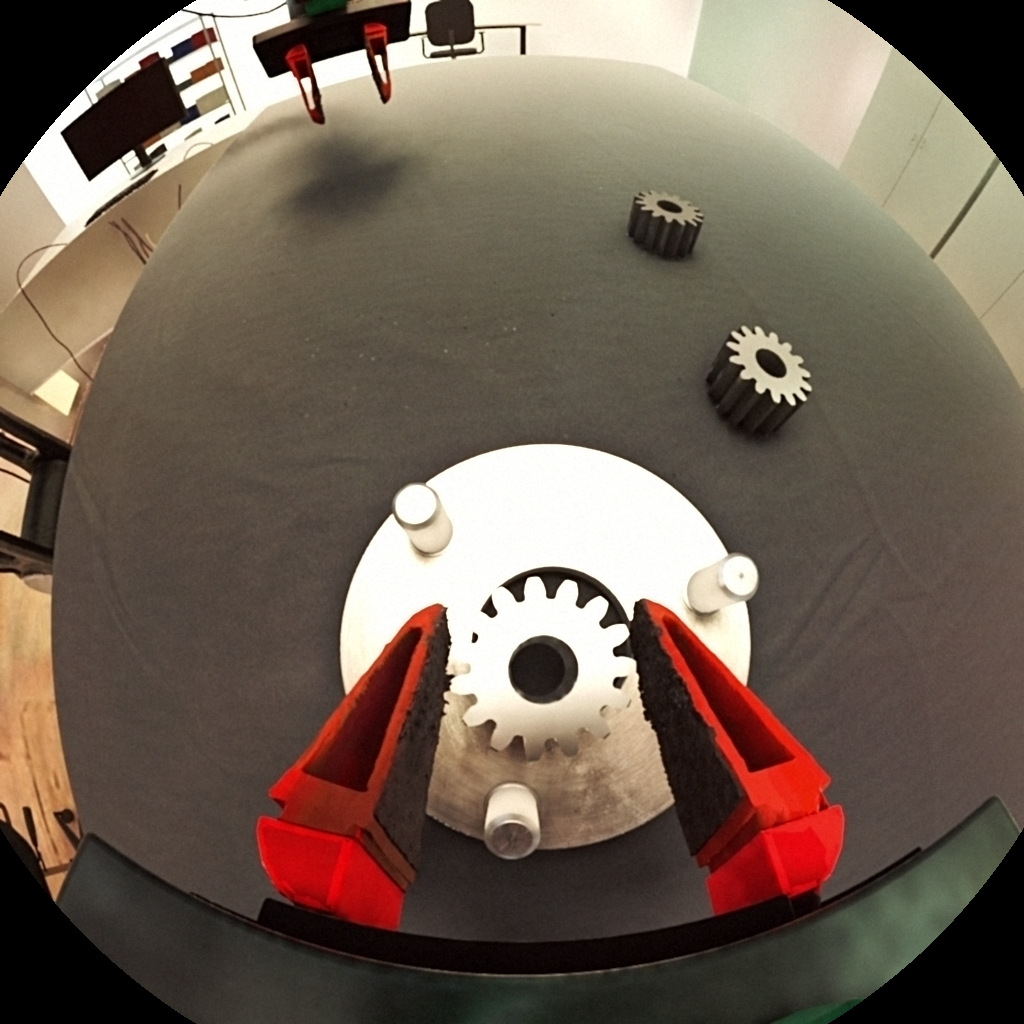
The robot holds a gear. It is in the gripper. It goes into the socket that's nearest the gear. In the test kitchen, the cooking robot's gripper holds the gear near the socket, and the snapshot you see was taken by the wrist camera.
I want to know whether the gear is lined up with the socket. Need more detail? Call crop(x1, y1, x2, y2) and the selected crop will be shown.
crop(400, 500, 730, 830)
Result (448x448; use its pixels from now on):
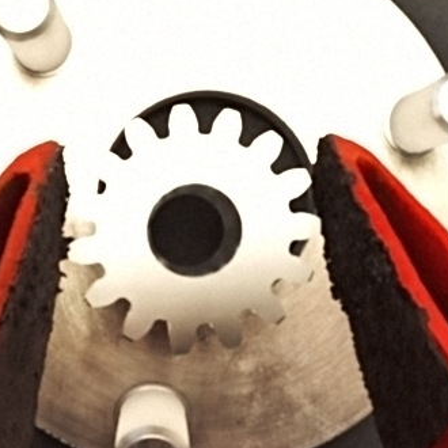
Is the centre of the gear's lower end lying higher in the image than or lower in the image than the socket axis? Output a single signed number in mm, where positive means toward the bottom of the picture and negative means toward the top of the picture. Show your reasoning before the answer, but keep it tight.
Leading end at (186, 230), socket at (208, 197)
Gap along the axis ≈ 11.4 mm
Pushed straight in, it lands at (184, 228)
Its miss has a component of 30.8 px toward the bottom of the picture
Scale that way ≈ 4.35 px/mm
Offset = 30.8 / 4.35 = 7.1 mm
Answer: 7.1
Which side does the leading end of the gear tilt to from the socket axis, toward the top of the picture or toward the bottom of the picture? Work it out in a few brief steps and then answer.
Leading end at (186, 230)
20 mm back along its center line: (192, 230)
If it were straight, that would be at (193, 234)
The difference has a component of 4.5 px toward the top of the picture
At about 5.73 px/mm, that's 4.5 / 5.73 = 0.8 mm
Its tail end leans asin(0.8 / 20) = 2° that way, so its leading end points toward the bottom of the picture
Answer: down
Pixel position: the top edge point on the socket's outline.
(206, 88)
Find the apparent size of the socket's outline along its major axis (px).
220
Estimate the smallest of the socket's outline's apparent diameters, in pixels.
213
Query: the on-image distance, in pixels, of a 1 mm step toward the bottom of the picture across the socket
4.3
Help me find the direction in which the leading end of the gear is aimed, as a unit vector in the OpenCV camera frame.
[0.01, 0.37, 0.93]
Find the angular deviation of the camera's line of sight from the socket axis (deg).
5
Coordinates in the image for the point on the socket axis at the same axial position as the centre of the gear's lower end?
(213, 196)
